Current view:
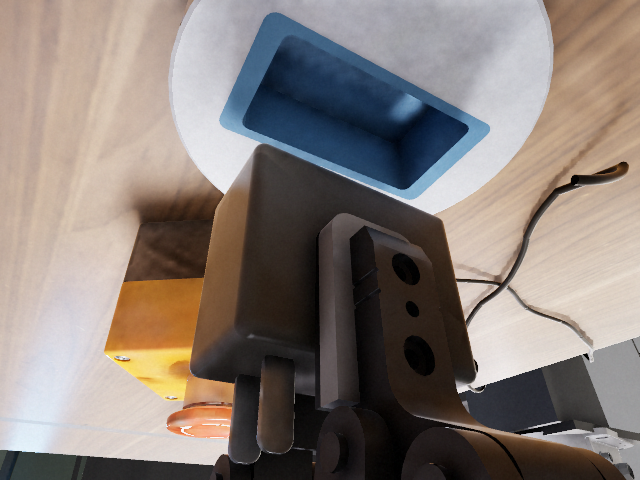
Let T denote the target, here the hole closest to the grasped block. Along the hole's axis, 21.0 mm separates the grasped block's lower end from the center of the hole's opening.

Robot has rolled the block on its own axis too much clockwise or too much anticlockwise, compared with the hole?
clockwise
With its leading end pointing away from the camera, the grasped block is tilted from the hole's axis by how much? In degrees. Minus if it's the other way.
0
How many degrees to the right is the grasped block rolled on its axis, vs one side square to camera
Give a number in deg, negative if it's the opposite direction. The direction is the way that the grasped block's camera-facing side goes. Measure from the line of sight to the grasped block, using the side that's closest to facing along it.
34
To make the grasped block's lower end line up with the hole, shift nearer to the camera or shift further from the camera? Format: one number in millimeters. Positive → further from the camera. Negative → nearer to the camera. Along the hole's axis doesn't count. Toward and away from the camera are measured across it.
-10.9
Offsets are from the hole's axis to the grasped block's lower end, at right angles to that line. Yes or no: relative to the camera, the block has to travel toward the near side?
Yes
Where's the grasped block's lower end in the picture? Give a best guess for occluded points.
(332, 211)
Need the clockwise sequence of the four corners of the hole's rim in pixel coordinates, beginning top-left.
(286, 31), (472, 127), (405, 191), (239, 125)
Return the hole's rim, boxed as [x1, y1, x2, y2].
[239, 31, 472, 191]
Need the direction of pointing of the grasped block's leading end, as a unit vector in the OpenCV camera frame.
[-0.01, -0.82, 0.57]
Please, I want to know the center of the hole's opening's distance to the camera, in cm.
12.4 cm
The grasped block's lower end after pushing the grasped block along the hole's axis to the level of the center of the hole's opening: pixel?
(329, 157)
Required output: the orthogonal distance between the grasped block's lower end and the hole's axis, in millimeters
13.9
